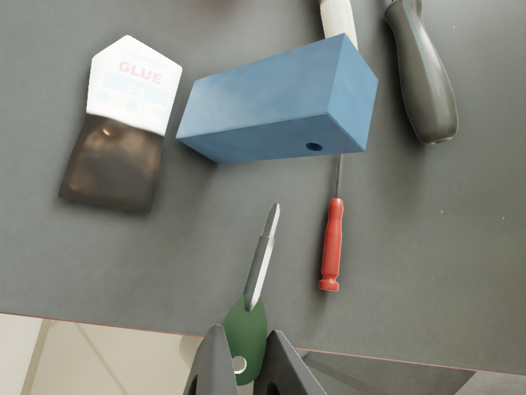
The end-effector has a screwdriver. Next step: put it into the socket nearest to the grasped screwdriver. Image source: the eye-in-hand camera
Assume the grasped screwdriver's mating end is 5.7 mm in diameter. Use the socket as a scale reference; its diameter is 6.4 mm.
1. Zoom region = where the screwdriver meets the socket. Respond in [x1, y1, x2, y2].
[210, 80, 410, 280]
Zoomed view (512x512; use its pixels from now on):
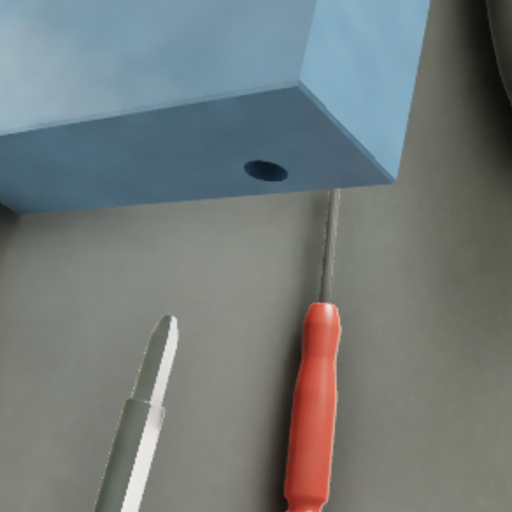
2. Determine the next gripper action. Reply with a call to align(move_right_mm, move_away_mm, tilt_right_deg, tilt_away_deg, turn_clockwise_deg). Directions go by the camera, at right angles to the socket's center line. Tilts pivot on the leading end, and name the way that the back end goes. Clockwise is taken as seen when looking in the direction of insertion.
align(8.4, -1.6, 2, -4, 0)
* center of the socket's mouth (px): (265, 171)
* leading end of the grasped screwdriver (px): (170, 315)
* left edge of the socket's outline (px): (243, 166)
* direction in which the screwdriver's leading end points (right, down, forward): [0.28, -0.94, 0.20]
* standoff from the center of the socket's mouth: 23.6 mm
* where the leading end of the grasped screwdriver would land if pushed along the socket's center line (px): (208, 162)
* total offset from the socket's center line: 8.5 mm
